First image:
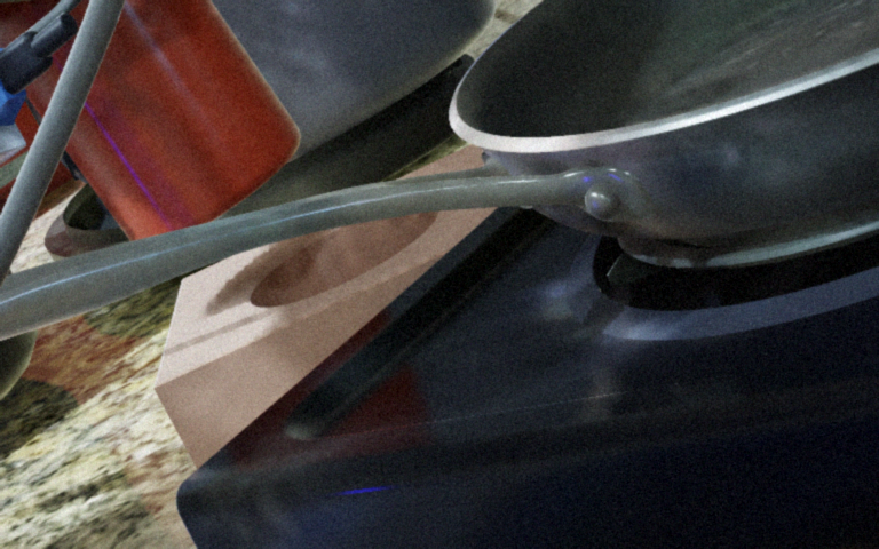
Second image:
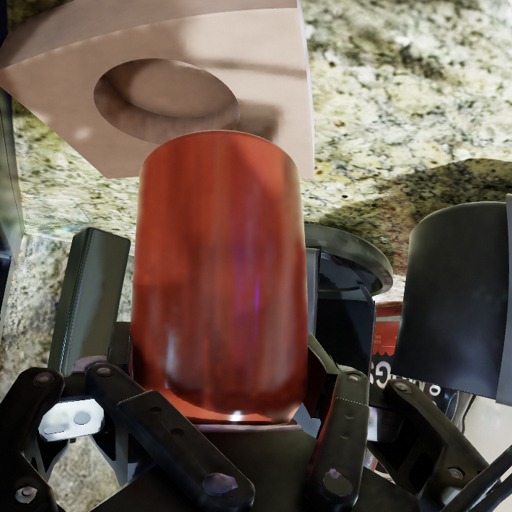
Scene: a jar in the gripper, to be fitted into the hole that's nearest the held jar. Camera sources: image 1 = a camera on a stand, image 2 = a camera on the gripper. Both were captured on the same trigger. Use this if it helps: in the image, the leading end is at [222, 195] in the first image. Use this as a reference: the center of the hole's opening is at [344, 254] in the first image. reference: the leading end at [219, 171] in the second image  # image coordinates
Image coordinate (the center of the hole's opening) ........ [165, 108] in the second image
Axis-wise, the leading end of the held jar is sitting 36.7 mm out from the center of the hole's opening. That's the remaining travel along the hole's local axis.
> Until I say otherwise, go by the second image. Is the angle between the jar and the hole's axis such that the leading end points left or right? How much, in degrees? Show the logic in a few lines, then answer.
Leading end at [219, 171]
50 mm back along its center line: [220, 275]
If it were straight, that would be at [204, 275]
The difference has a component of 14.9 px right
At about 2.37 px/mm, that's 14.9 / 2.37 = 6.3 mm
Its tail end leans asin(6.3 / 50) = 7° that way, so its leading end points left
Answer: 7° left
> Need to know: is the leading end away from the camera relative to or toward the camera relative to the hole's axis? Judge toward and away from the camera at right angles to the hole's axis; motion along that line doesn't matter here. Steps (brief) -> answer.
The second image: leading end at [219, 171], hole at [165, 108]
The first image: leading end at [222, 195], hole at [344, 254]
Let g be the gap along the axis, d the offset away from the second image's camera, and s the offset to the right in the second image
s ≈ 30.2 mm
In the second image it looks 23.6 mm out along the axis: 0.79 g + 0.6 d - 0.06 s = 23.6
In the first image it looks 38.1 mm out along the axis: 0.97 g + 0.21 d + 0.12 s = 38.1
Solving: g = 36.9 mm, d = -6.2 mm
Answer: Toward
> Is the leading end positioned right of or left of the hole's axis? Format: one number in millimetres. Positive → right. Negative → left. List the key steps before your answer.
Leading end at [219, 171], hole at [165, 108]
Gap along the axis ≈ 36.7 mm
Pushed straight in, it lands at [226, 111]
Its miss has a component of 60.8 px right
Scale that way ≈ 2.01 px/mm
Offset = 60.8 / 2.01 = 30.2 mm
Answer: +30.2
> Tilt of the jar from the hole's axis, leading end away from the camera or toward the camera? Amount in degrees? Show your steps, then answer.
If it were straight, the jar would be seen about 61° from end-on
It's seen about 59° from end-on
Its tail end leans 61 - 59 = 2° toward the camera, so its leading end points away from the camera
Answer: 2° away
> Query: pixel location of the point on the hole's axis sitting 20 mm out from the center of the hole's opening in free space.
[159, 138]
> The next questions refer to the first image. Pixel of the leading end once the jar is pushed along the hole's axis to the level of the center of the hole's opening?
[268, 284]
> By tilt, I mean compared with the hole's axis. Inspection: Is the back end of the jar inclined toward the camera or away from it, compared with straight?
The back end is inclined 2° away from the camera.
